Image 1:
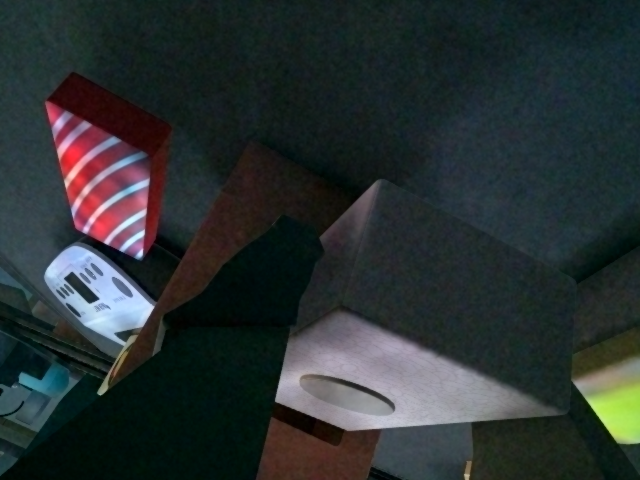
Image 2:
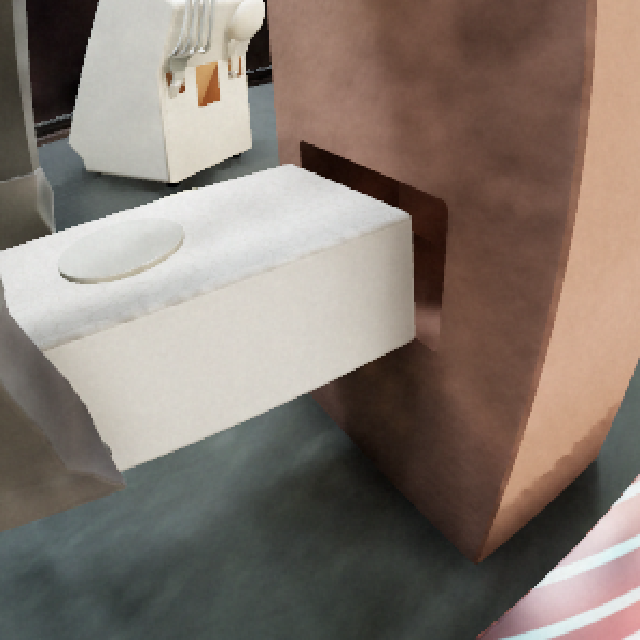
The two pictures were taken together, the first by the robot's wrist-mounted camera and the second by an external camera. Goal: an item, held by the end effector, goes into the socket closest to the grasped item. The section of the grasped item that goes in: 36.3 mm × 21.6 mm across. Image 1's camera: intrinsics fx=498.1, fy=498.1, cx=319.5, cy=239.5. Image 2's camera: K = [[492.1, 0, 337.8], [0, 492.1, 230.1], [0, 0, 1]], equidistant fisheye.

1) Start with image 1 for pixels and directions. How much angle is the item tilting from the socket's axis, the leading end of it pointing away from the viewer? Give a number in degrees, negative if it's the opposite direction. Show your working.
Leading end at (300, 366)
50 mm back along its center line: (395, 326)
If it were straight, that would be at (390, 333)
The difference has a component of 6.7 px away from the viewer
At about 4.91 px/mm, that's 6.7 / 4.91 = 1.4 mm
Its back end leans asin(1.4 / 50) = 2° that way, so its leading end points toward the viewer
Answer: -2

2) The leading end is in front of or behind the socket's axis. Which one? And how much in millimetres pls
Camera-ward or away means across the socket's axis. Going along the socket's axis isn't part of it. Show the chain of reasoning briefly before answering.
Image 1: leading end at (300, 366), socket at (289, 369)
Image 2: leading end at (348, 241), socket at (361, 235)
Let g be the gap along the axis, d the offset away from image 1's camera, and s the offset downward in image 1
s ≈ 0.3 mm
In image 1 it looks 3.0 mm out along the axis: 0.31 g + 0.95 d = 3.0
In image 2 it looks 2.5 mm out along the axis: 0.86 g + 0.5 d + 0.11 s = 2.5
Solving: g = 1.3 mm, d = 2.7 mm
Answer: behind, 2.7 mm

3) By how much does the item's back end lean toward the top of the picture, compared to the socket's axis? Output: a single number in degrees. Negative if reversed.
1

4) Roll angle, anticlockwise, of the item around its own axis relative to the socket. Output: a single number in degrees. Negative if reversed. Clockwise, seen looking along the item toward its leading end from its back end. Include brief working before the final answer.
Across its leading end, its midline runs from (286, 407) to (312, 328)
Matched to the socket, that would run from (284, 406) to (314, 329)
So it's rolled about 3° anticlockwise
Answer: 3
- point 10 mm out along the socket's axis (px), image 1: (301, 365)
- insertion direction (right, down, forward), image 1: [-0.35, 0.34, 0.87]
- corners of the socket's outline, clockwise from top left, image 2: (299, 139), (448, 202), (437, 354), (307, 255)
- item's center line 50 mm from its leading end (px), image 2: (57, 345)
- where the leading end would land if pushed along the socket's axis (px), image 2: (354, 239)
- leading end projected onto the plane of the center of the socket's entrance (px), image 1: (298, 367)

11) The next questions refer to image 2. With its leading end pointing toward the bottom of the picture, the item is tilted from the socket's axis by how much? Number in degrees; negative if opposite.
-1

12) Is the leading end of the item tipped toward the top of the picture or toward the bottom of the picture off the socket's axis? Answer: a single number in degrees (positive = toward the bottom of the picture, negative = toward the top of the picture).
-1
